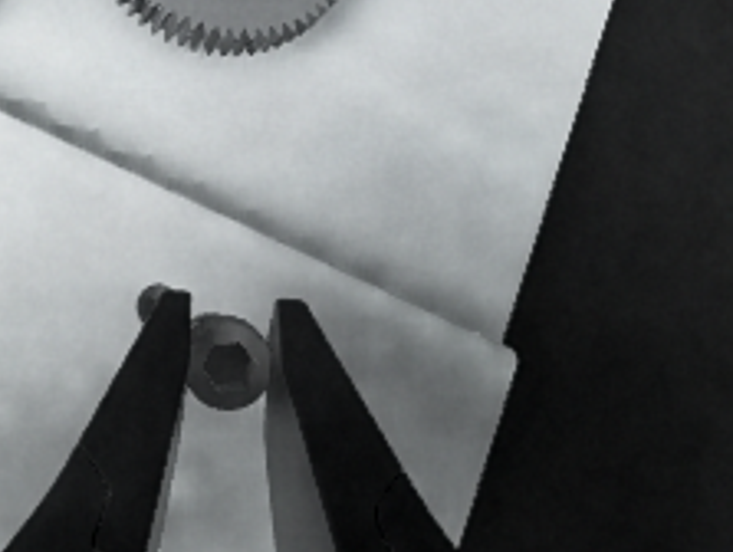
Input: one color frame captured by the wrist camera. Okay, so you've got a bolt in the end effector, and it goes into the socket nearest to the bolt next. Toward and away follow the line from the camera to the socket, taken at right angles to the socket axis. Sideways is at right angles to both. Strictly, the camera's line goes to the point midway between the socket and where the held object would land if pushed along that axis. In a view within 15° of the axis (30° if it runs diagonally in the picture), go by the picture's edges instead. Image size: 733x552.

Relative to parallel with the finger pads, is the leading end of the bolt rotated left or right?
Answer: left
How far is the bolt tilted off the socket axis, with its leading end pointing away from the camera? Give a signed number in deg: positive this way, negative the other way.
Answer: 18
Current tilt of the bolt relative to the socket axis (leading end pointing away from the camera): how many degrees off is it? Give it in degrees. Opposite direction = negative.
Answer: 18
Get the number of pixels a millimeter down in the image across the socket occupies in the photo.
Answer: 5.1
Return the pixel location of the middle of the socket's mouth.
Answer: (159, 307)
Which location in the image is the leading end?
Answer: (209, 335)
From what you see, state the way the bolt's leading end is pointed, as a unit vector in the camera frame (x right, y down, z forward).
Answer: [-0.02, -0.15, 0.99]
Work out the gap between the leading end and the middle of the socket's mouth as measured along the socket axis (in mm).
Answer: 30.4 mm
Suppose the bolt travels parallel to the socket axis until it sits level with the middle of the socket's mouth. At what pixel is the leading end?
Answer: (163, 355)
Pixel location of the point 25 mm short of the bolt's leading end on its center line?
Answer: (226, 362)
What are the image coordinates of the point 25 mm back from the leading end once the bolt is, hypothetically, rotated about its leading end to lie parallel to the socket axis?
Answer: (260, 313)
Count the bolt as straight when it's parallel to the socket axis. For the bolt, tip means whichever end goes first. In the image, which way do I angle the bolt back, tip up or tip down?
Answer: Tip down
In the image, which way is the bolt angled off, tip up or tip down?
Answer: Tip up
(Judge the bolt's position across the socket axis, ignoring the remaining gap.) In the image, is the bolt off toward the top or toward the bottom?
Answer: Bottom
